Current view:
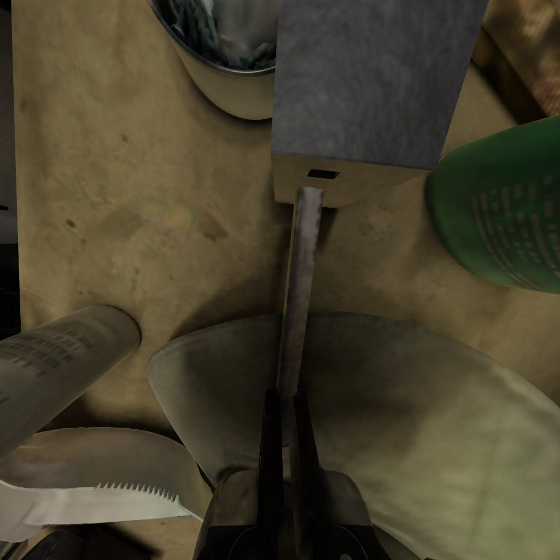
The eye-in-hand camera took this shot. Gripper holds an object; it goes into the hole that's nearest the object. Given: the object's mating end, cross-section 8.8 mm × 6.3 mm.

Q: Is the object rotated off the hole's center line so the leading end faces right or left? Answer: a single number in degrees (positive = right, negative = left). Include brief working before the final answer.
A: Leading end at (309, 189)
50 mm back along its center line: (293, 321)
If it were straight, that would be at (293, 318)
The difference has a component of 0.9 px right
At about 2.38 px/mm, that's 0.9 / 2.38 = 0.4 mm
Its tail end leans asin(0.4 / 50) = 0° that way
Answer: 0

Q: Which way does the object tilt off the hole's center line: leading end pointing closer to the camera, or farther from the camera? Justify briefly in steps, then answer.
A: If it were straight, the object would be seen about 77° from end-on
It's seen about 73° from end-on
Its tail end leans 77 - 73 = 4° closer to the camera, so its leading end points farther from the camera
Answer: Farther

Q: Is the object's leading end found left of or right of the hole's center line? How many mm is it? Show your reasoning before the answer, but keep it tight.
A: Leading end at (309, 189), hole at (323, 174)
Gap along the axis ≈ 5.2 mm
Pushed straight in, it lands at (311, 172)
Its miss has a component of 11.6 px left
Scale that way ≈ 3.0 px/mm
Offset = 11.6 / 3.0 = 3.9 mm
Answer: Left, 3.9 mm

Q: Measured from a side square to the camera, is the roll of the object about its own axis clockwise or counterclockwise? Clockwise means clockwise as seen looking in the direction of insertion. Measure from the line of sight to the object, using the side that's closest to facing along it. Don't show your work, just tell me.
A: Clockwise

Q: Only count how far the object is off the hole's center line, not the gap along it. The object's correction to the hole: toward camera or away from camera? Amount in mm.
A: Away from camera, 1.6 mm.

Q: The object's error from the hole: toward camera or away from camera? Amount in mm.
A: Toward camera, 1.6 mm.
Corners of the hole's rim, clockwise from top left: (310, 168), (341, 172), (333, 179), (306, 176)
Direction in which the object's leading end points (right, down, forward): [0.09, -0.97, -0.23]
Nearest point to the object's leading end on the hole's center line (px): (320, 191)
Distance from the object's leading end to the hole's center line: 4.2 mm
